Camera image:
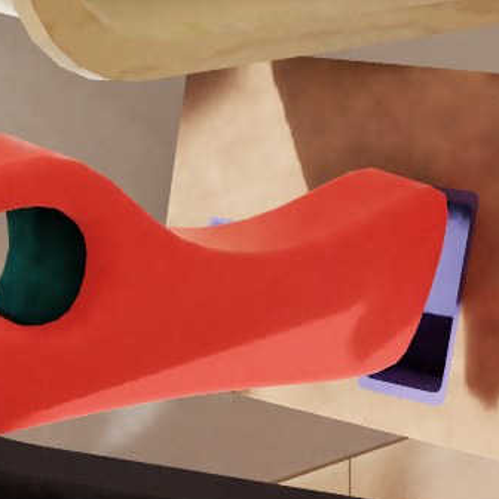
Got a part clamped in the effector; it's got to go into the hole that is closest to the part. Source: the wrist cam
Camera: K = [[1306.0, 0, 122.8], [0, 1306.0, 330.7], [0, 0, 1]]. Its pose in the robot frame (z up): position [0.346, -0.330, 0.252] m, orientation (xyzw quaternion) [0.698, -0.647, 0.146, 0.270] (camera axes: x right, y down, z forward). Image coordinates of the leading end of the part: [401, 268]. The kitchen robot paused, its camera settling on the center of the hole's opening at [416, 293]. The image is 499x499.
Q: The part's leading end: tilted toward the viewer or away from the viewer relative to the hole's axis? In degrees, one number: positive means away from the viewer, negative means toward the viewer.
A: -5

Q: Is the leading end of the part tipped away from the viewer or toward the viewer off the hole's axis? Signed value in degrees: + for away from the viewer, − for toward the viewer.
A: -5

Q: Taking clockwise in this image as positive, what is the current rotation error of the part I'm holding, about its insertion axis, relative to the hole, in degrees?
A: +8°

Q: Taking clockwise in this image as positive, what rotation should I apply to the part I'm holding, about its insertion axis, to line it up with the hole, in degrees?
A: -8°

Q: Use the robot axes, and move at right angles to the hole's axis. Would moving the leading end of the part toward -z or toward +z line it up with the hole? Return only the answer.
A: +z

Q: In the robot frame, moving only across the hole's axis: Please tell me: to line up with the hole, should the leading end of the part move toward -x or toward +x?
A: -x

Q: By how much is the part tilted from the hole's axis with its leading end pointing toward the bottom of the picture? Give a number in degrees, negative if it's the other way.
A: -1

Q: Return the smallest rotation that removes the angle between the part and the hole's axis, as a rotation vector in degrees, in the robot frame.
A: [5, 1, -2]

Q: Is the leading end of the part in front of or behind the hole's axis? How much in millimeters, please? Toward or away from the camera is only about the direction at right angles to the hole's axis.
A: 0 mm

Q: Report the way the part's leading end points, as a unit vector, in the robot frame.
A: [0.03, -0.96, -0.29]

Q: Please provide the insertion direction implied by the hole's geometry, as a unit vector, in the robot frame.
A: [0.00, -0.93, -0.37]

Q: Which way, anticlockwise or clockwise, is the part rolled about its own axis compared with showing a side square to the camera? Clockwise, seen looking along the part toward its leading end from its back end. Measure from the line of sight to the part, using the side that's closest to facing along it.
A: clockwise

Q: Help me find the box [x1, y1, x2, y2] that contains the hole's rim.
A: [362, 192, 472, 394]

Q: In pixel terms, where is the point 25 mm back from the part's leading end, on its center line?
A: [334, 272]

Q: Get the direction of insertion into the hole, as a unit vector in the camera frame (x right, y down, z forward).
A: [0.56, -0.05, 0.82]

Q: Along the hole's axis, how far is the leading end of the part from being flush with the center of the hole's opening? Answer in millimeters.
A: 6 mm

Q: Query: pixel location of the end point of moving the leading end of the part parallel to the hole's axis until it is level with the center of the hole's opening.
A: [413, 267]

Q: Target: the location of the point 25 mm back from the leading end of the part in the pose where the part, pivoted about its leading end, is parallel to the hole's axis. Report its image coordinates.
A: [345, 270]
